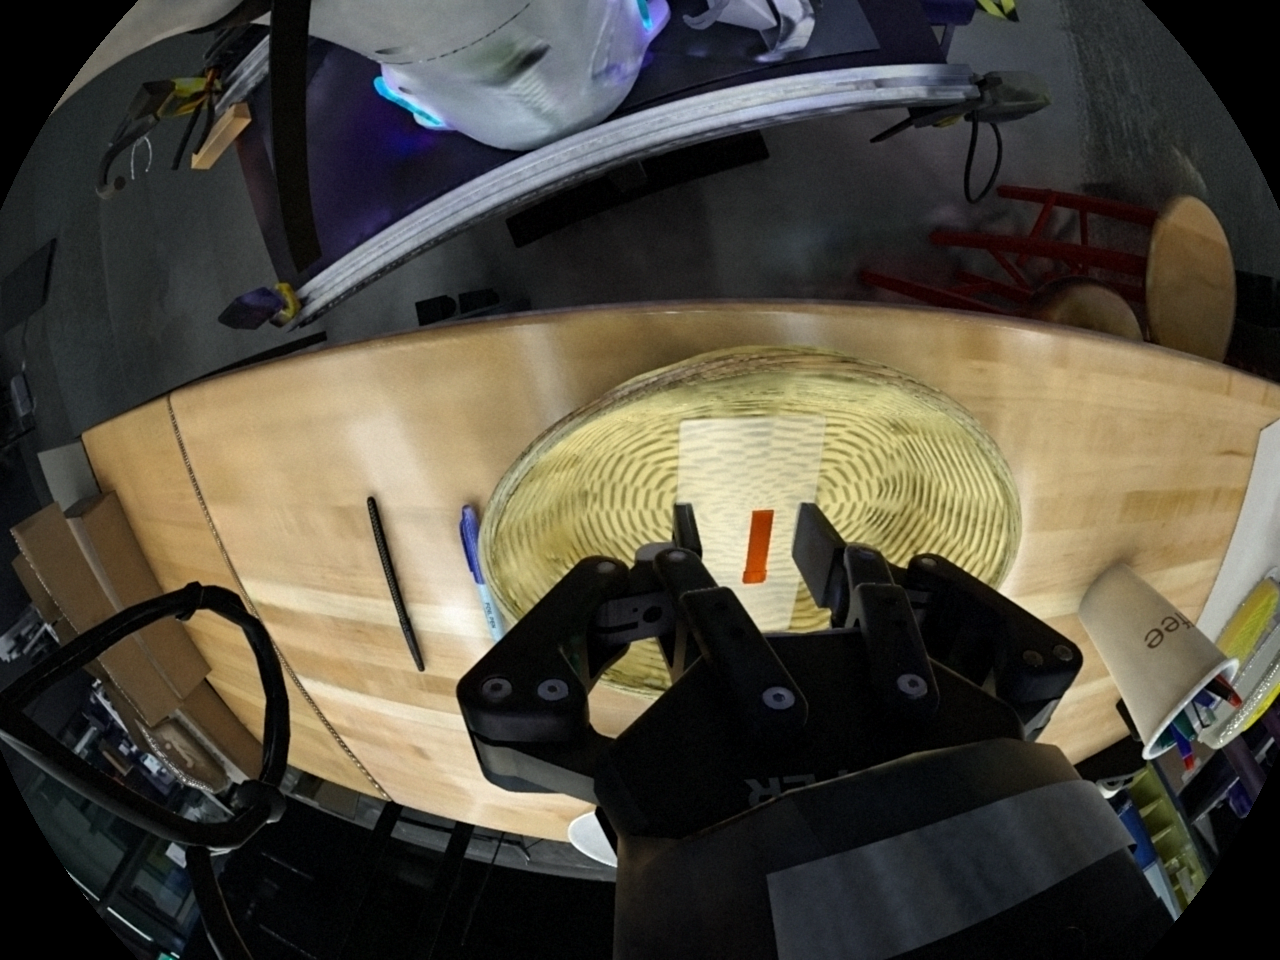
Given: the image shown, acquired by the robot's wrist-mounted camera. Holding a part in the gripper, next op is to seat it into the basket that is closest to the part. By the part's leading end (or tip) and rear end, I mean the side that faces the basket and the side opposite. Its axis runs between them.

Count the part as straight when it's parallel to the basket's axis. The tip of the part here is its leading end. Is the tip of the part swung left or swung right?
It's swung left.

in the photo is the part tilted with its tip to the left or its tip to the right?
left

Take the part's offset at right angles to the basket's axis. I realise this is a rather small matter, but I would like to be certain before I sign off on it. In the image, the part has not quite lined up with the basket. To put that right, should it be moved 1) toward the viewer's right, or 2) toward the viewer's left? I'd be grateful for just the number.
1

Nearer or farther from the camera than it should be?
nearer

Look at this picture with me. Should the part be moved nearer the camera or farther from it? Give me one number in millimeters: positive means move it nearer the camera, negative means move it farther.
-28 mm

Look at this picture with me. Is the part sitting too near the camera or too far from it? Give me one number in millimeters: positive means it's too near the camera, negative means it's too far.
+28 mm
